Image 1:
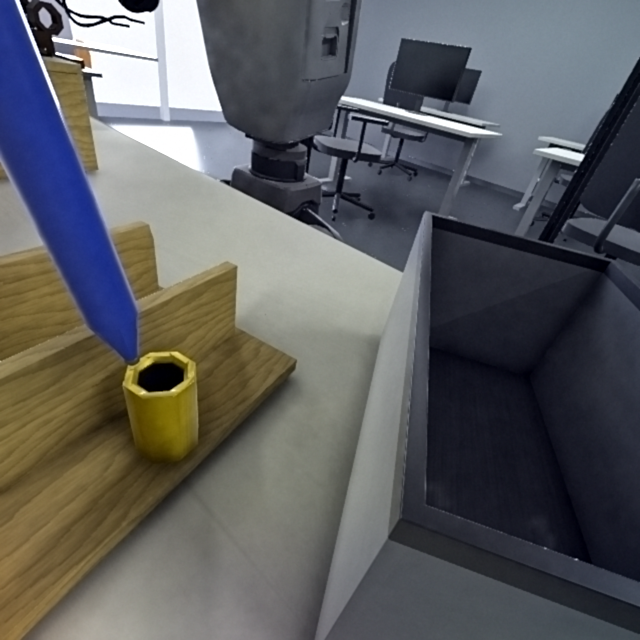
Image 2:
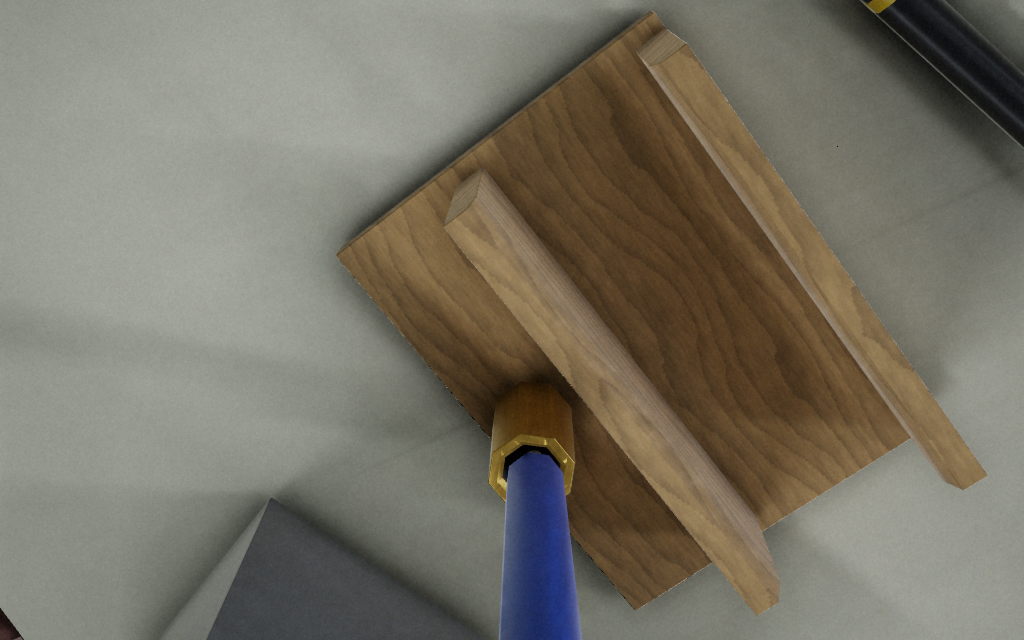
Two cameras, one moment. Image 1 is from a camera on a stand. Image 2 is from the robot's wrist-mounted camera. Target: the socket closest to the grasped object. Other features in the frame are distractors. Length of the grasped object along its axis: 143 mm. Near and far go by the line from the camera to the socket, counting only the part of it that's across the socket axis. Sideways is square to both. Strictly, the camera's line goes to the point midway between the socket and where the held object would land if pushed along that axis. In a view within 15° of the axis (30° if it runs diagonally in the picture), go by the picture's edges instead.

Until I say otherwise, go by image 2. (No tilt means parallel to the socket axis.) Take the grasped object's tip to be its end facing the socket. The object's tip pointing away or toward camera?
away

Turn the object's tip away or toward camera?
toward

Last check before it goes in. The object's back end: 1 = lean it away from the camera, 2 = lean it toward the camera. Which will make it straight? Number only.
1

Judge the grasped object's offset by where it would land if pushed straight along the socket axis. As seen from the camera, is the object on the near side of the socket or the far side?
near

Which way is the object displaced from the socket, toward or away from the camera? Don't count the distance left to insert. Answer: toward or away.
toward

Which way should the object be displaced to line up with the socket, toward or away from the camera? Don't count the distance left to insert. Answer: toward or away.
away
